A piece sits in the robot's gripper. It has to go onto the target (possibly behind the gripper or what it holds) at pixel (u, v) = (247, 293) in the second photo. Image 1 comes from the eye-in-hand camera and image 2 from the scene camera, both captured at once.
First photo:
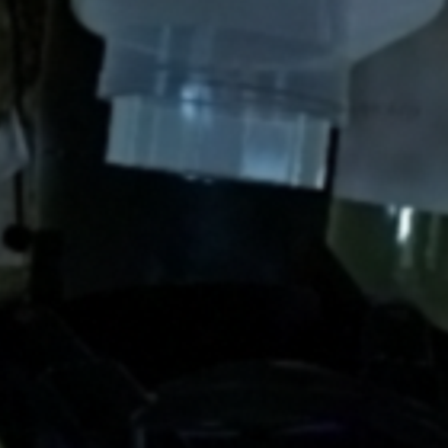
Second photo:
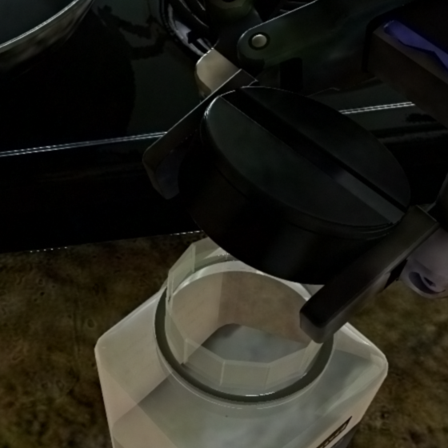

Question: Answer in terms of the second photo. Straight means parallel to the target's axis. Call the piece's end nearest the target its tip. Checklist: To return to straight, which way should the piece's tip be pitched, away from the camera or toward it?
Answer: The tip should be pitched 14° away from the camera.
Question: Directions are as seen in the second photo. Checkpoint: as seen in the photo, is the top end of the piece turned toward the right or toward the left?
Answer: right
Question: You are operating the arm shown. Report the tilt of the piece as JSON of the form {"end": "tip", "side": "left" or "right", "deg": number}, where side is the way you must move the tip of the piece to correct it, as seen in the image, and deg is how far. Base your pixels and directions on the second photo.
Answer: {"end": "tip", "side": "right", "deg": 18}
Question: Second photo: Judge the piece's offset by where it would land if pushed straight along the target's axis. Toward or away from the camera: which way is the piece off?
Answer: Away from the camera
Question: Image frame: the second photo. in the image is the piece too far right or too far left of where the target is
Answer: too far right
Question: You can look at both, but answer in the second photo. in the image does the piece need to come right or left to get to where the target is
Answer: left
